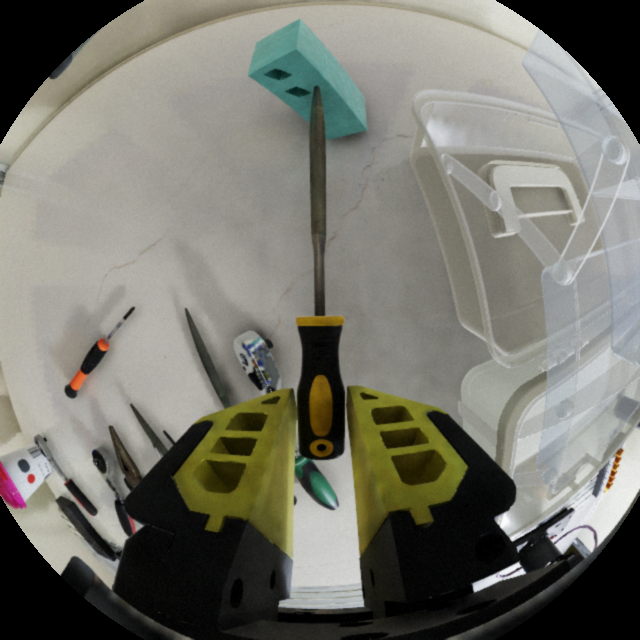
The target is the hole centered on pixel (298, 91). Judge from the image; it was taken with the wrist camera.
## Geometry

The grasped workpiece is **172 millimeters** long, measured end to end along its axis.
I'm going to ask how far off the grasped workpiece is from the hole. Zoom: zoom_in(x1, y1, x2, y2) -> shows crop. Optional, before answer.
zoom_in(250, 50, 370, 170)
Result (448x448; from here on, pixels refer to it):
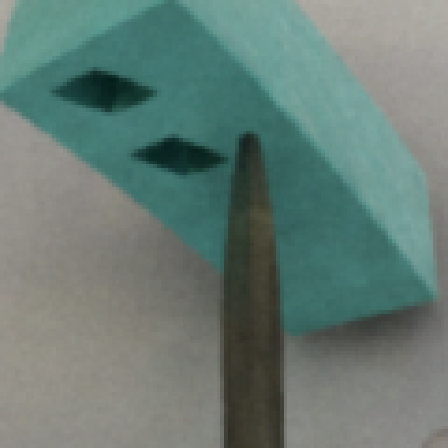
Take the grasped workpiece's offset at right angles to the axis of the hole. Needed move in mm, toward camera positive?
-7.6 mm
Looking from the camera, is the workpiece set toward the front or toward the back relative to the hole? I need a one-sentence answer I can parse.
It is set toward the front.
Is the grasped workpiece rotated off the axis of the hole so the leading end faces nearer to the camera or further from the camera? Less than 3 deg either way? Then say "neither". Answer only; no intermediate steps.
Further
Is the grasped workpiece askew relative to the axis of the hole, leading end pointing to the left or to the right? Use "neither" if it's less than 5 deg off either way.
neither
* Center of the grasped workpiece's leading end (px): (249, 135)
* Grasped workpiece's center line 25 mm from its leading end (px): (250, 250)
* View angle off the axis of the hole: 44 deg
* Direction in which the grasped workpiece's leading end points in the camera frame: [-0.01, -1.00, -0.03]
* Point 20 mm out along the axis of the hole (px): (173, 250)
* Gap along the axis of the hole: 2.7 mm
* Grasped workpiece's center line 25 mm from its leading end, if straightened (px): (247, 259)
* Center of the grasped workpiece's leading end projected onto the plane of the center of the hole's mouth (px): (249, 123)
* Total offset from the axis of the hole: 12.1 mm
